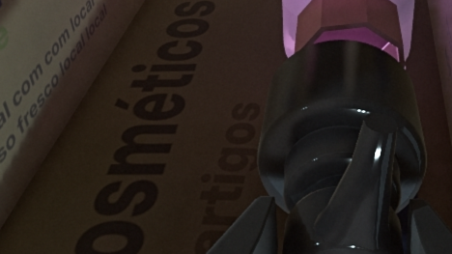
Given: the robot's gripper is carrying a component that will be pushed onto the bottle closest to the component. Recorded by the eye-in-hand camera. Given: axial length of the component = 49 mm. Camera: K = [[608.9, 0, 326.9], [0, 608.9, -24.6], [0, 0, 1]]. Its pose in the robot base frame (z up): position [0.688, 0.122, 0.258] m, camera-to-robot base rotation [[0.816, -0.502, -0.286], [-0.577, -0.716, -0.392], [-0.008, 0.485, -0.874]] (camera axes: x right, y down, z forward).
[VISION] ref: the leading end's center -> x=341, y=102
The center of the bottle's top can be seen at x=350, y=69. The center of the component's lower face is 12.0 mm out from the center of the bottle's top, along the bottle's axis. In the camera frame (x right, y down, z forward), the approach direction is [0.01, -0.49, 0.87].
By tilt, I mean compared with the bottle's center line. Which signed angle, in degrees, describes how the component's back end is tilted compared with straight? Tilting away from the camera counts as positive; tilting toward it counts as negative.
-4°

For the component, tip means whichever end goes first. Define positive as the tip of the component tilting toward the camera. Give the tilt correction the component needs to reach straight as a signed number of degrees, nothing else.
4

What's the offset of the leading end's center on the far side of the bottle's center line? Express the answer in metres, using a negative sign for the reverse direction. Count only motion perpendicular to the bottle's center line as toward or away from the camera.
+0.0004

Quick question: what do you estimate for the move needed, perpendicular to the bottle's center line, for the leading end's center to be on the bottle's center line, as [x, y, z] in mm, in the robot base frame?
[2.4, -1.0, 0.0]

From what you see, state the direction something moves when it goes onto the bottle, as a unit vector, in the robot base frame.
[0.00, 0.00, -1.00]

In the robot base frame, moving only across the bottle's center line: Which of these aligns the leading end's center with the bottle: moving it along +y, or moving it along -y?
-y

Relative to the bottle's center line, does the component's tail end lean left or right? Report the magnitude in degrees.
0 deg

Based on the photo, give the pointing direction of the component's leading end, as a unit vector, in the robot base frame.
[-0.03, -0.05, -1.00]
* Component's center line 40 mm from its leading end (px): x=342, y=241
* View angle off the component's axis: 37 deg
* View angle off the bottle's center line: 38 deg
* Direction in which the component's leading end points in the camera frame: [0.01, -0.43, 0.90]
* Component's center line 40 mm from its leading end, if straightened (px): x=343, y=250
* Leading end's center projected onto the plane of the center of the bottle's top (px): x=340, y=71
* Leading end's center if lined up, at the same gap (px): x=351, y=101
